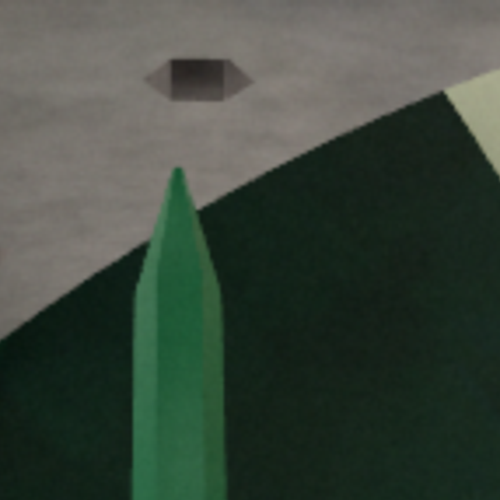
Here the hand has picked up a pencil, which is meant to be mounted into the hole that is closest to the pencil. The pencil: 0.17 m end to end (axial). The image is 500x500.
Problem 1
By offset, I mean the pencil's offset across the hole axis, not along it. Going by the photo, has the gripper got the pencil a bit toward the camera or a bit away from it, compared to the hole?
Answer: A bit away from the camera, 2.6 mm.

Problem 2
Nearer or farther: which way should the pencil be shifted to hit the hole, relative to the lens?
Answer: Nearer

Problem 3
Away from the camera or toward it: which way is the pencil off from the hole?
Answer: away

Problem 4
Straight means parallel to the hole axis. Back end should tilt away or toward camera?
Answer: away

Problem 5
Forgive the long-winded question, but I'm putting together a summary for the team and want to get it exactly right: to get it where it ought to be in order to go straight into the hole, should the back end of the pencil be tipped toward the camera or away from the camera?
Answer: Away

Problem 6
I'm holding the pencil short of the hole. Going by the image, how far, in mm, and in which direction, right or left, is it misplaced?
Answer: 2.0 mm, left

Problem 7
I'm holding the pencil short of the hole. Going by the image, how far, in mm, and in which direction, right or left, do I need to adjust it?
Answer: 2.0 mm, right
